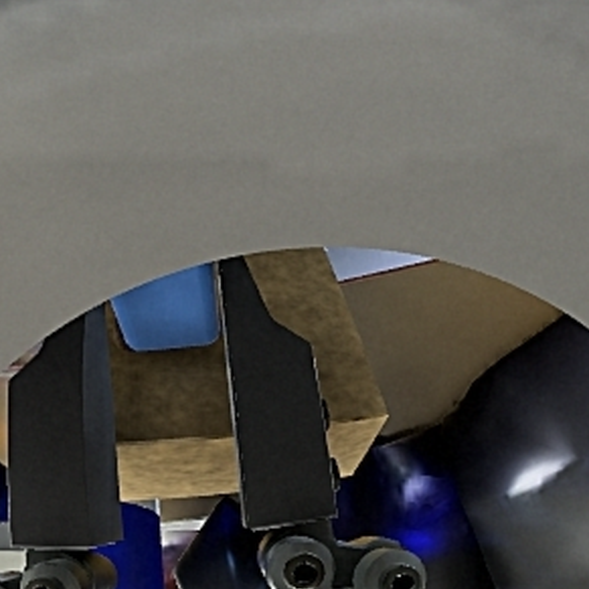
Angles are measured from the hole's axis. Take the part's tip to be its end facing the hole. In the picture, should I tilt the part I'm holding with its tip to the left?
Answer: Yes
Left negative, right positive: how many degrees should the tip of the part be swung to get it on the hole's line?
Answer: -4°
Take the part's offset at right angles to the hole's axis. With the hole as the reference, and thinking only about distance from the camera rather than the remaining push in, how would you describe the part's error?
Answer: Closer to the camera than the target
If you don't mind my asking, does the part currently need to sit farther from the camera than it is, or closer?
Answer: farther
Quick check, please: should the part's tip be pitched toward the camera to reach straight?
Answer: Yes
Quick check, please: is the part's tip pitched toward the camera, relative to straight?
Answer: No
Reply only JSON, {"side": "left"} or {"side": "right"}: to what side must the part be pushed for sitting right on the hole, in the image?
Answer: {"side": "left"}
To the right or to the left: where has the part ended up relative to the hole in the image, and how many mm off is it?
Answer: To the right, 2.8 mm
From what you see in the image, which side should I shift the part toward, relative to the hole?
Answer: The left
